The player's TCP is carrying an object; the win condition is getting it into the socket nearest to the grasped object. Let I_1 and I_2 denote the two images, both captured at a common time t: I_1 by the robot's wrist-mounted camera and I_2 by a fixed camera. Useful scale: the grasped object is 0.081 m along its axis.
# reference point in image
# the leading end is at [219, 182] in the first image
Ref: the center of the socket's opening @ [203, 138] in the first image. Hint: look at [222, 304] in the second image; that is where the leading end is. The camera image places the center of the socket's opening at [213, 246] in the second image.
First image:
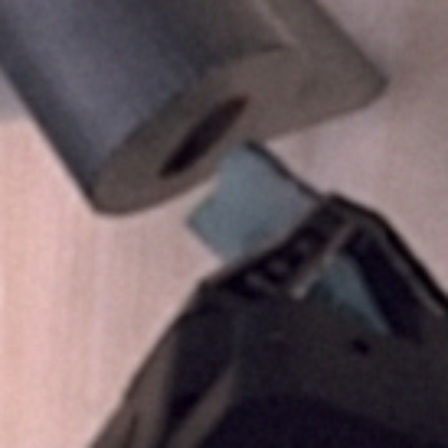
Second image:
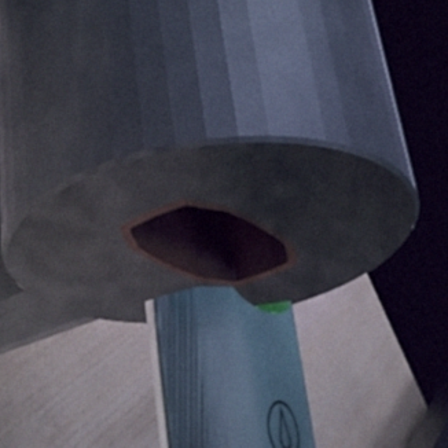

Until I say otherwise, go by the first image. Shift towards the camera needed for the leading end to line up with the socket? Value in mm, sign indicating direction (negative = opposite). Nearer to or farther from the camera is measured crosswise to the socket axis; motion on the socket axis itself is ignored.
0.0
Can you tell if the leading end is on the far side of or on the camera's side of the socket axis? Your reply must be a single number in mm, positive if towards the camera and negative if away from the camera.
0.0
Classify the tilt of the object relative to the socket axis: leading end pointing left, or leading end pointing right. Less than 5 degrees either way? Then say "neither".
Left
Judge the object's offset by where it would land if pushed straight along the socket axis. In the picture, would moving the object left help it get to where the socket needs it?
No
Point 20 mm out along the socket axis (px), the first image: [260, 211]
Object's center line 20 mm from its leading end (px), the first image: [290, 245]
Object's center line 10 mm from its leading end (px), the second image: [233, 383]
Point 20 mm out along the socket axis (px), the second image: [232, 390]
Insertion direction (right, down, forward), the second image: [-0.12, -0.85, 0.51]
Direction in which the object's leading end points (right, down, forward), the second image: [-0.13, -0.92, 0.36]
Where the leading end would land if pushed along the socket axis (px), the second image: [213, 236]
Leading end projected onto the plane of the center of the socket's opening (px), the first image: [192, 147]
